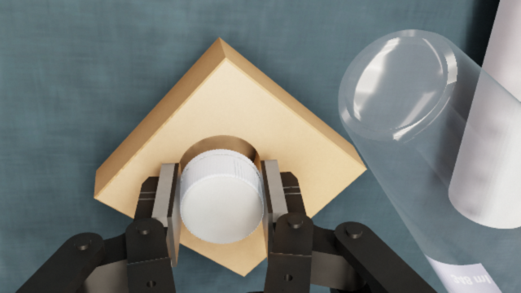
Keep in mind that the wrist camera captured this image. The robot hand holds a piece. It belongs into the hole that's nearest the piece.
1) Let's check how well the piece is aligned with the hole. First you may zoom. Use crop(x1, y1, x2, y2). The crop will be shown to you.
crop(130, 90, 300, 260)
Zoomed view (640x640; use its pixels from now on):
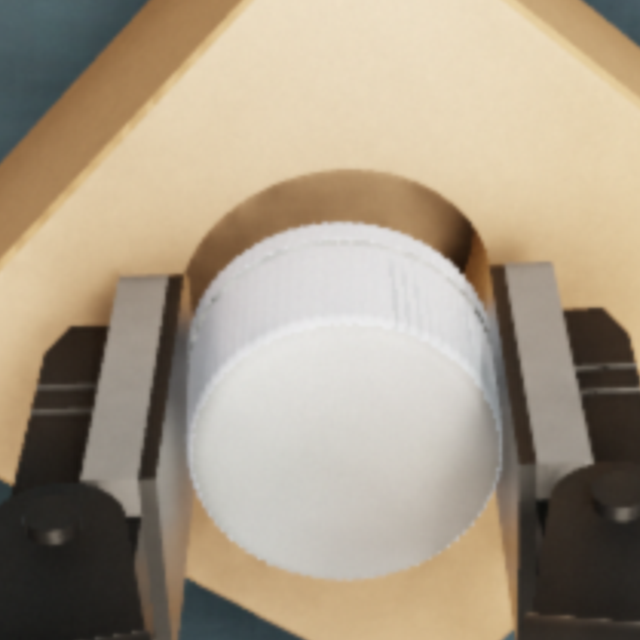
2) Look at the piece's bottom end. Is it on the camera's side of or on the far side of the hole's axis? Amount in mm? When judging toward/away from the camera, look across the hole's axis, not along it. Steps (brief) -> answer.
Leading end at (341, 355), hole at (337, 302)
Gap along the axis ≈ 6.3 mm
Pushed straight in, it lands at (333, 319)
Its miss has a component of 16.0 px away from the camera
Scale that way ≈ 7.39 px/mm
Offset = 16.0 / 7.39 = 2.2 mm
Final answer: Far side, 2.2 mm
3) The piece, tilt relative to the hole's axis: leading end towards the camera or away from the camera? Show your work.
If it were straight, the piece would be seen about 39° from end-on
It's seen about 32° from end-on
Its tail end leans 39 - 32 = 7° towards the camera, so its leading end points away from the camera
Final answer: Away
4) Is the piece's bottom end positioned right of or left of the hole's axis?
Left
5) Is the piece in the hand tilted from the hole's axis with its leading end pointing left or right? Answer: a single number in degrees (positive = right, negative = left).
6
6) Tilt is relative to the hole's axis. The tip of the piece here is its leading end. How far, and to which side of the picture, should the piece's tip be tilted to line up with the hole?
6° to the left
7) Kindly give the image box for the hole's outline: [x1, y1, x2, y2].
[179, 169, 492, 425]
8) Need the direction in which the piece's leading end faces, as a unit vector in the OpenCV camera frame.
[-0.06, -0.47, 0.88]
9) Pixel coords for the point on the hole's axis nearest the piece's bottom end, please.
(345, 338)
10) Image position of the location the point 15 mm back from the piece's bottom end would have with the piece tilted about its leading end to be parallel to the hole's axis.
(361, 448)
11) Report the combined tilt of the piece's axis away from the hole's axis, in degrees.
10 degrees
